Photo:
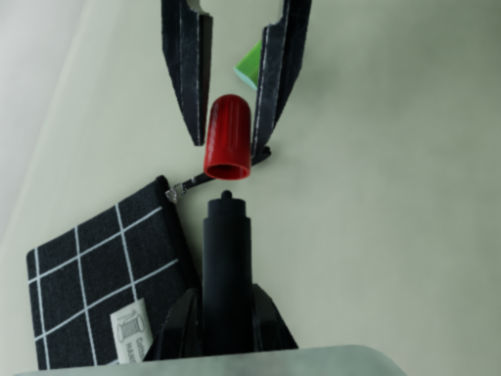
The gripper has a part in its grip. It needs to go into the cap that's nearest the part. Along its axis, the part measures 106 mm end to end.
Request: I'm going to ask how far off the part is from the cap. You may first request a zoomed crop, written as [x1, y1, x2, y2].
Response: [100, 150, 300, 350]
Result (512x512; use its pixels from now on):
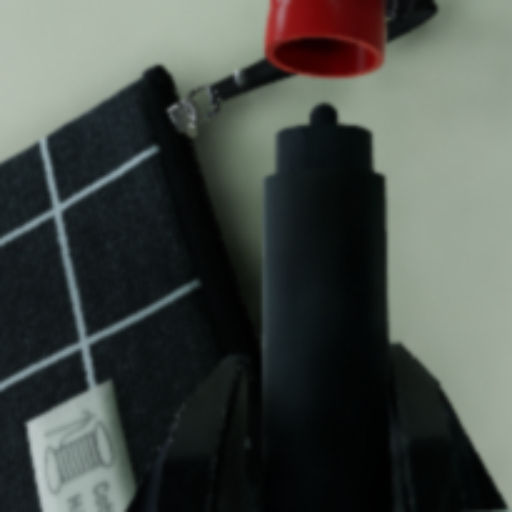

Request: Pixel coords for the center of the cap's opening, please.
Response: (324, 57)

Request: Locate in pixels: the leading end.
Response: (323, 103)

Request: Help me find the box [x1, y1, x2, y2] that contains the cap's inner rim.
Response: [273, 37, 375, 75]

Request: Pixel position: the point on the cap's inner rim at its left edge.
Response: (272, 53)

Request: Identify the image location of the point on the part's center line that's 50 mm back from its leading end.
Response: (327, 441)

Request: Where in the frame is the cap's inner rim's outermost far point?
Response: (323, 75)

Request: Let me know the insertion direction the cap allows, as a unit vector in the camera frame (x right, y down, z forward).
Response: [0.04, -0.94, 0.33]

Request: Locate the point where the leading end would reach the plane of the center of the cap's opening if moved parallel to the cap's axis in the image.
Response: (326, 57)

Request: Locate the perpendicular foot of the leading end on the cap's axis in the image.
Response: (321, 103)

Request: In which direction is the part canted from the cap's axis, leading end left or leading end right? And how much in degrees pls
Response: Left, 4°

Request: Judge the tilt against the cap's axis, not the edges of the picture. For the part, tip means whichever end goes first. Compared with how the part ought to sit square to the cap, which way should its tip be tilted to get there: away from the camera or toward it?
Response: Away from the camera
